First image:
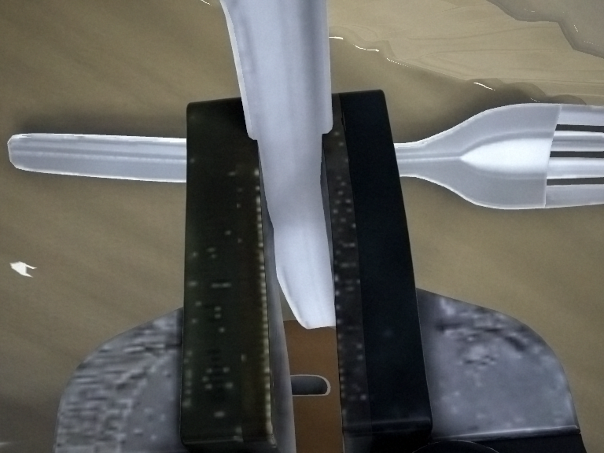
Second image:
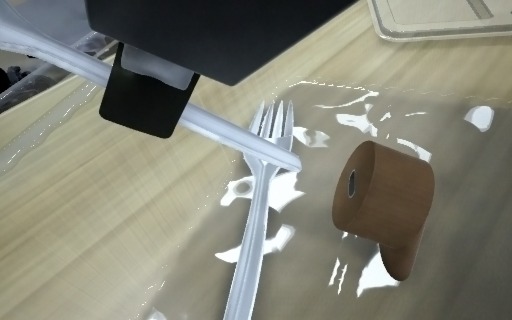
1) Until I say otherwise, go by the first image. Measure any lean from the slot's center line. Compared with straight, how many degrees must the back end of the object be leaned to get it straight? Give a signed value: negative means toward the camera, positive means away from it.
+20°

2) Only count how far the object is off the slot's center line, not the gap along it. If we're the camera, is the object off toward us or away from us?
away from us

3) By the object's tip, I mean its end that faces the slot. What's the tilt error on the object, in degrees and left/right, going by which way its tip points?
8° right

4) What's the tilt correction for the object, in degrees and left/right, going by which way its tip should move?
8° left

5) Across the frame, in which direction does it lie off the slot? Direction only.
right

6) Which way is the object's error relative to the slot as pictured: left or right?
Right

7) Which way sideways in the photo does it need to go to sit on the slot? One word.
left
